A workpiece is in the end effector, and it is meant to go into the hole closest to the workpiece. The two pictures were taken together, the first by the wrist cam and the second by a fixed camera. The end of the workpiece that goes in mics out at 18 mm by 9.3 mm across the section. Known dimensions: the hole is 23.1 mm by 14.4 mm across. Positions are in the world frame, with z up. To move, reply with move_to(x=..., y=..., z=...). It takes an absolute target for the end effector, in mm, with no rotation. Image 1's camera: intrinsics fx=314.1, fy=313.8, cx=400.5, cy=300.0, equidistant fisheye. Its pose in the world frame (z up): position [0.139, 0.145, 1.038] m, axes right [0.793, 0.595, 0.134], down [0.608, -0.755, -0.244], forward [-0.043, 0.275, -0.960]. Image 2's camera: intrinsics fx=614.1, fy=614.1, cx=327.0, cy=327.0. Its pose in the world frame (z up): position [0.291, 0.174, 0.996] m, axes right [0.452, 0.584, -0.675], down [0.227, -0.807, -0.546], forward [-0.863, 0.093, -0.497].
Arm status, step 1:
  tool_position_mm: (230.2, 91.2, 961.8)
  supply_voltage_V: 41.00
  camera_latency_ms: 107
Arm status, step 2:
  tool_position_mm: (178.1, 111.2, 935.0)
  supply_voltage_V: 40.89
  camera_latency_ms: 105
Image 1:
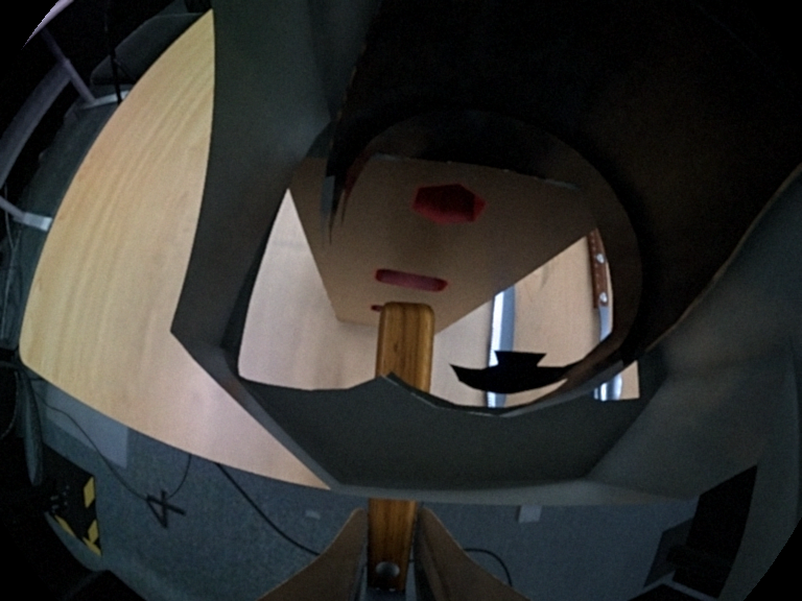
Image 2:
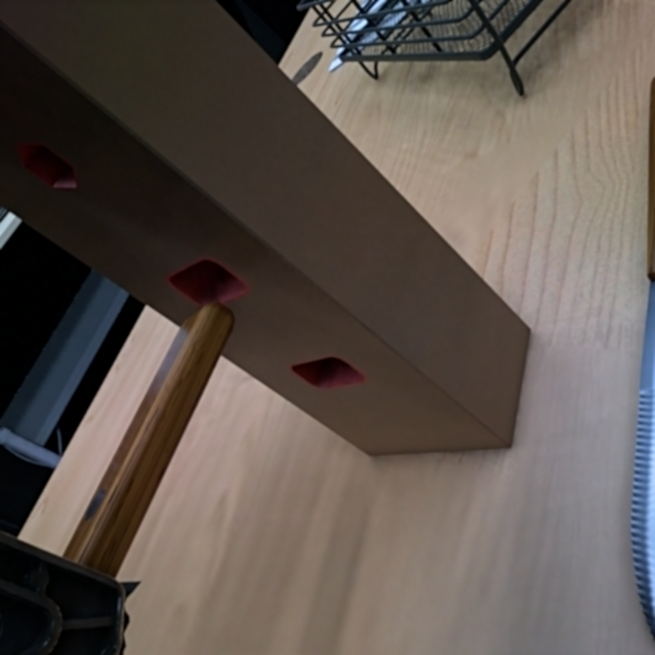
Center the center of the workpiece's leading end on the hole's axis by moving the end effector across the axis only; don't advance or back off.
move_to(x=177.4, y=110.8, z=939.8)
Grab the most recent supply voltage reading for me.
40.89 V
